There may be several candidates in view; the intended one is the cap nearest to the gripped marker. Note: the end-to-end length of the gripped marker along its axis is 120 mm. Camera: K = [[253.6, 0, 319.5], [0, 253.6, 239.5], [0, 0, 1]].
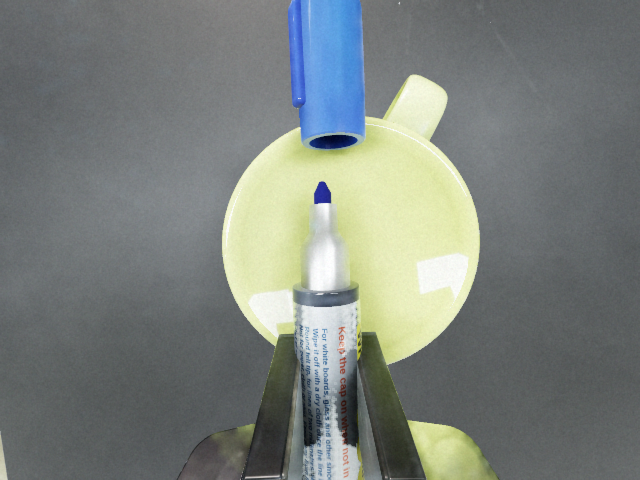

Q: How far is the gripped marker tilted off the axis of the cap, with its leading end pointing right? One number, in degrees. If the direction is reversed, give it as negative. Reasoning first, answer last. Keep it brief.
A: Leading end at (322, 180)
50 mm back along its center line: (328, 367)
If it were straight, that would be at (331, 361)
The difference has a component of 2.4 px left
At about 3.64 px/mm, that's 2.4 / 3.64 = 0.7 mm
Its back end leans asin(0.7 / 50) = 1° that way, so its leading end points right
So: 1
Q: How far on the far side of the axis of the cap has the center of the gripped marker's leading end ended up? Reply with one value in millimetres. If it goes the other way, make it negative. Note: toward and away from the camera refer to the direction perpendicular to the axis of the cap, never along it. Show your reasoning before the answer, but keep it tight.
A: Leading end at (322, 180), cap at (333, 142)
Gap along the axis ≈ 10.7 mm
Pushed straight in, it lands at (319, 138)
Its miss has a component of 4.6 px towards the camera
Scale that way ≈ 1.1 px/mm
Offset = 4.6 / 1.1 = 4.2 mm
So: -4.2
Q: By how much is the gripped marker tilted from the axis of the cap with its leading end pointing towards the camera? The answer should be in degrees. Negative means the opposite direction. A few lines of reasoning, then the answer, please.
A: If it were straight, the gripped marker would be seen about 82° from end-on
It's seen about 79° from end-on
Its back end leans 82 - 79 = 3° towards the camera, so its leading end points away from the camera
So: -3
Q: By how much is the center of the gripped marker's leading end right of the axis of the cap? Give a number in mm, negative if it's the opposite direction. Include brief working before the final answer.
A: Leading end at (322, 180), cap at (333, 142)
Gap along the axis ≈ 10.7 mm
Pushed straight in, it lands at (319, 138)
Its miss has a component of 13.2 px left
Scale that way ≈ 3.77 px/mm
Offset = 13.2 / 3.77 = 3.5 mm
So: -3.5
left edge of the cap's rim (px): (309, 144)
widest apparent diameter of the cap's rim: 48 px
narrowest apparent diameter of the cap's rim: 14 px
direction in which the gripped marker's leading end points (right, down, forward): [-0.04, -1.00, -0.04]
